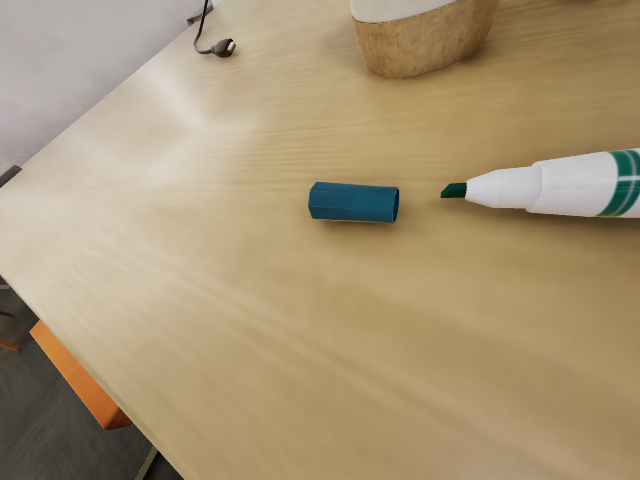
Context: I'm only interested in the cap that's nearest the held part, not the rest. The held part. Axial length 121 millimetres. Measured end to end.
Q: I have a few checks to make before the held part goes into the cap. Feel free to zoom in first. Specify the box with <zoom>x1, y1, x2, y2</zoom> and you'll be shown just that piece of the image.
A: <zoom>360, 70, 540, 250</zoom>
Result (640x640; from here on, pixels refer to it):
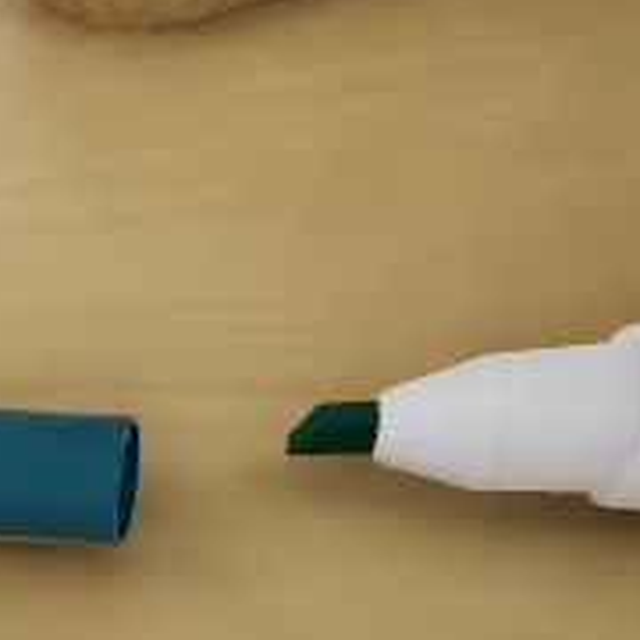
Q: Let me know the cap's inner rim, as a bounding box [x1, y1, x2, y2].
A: [117, 421, 139, 541]
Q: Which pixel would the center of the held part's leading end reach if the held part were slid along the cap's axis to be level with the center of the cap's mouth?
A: (134, 432)
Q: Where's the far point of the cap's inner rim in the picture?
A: (137, 480)
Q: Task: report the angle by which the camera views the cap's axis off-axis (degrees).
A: 81.8
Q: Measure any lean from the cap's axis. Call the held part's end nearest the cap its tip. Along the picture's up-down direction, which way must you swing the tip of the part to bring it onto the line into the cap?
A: Upward
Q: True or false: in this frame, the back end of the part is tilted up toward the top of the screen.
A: True
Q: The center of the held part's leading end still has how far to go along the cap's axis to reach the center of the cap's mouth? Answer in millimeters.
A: 15 mm
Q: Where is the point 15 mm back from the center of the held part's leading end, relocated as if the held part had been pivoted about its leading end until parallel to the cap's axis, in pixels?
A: (469, 441)
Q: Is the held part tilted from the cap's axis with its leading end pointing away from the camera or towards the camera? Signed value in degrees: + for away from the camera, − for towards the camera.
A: 0.3
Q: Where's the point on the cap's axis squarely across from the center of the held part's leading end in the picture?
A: (279, 490)
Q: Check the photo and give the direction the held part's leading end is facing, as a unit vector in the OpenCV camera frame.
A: [-0.89, -0.06, 0.45]
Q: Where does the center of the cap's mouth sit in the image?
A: (128, 482)
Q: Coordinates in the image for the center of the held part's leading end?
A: (287, 436)
